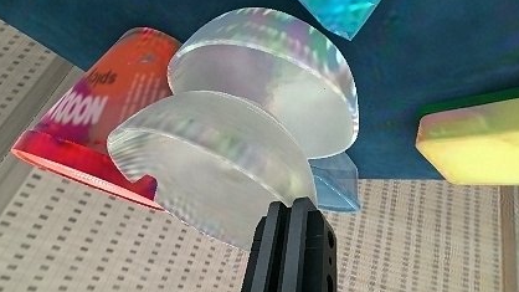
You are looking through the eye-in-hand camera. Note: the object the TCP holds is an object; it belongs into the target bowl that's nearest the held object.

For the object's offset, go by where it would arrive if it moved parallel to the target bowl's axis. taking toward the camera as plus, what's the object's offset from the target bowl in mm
-10.7 mm

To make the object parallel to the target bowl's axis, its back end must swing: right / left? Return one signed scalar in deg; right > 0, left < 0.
9

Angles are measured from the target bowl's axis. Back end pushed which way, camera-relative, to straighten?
Away from the camera.

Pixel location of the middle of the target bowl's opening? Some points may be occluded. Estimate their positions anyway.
(258, 114)

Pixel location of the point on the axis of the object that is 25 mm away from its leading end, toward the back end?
(231, 159)

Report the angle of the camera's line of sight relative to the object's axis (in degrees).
56

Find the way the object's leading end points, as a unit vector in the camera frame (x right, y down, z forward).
[0.40, -0.71, 0.58]

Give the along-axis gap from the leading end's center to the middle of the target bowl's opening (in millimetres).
7.3

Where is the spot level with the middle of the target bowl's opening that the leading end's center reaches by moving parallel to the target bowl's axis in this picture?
(253, 120)

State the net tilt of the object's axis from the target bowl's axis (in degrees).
14
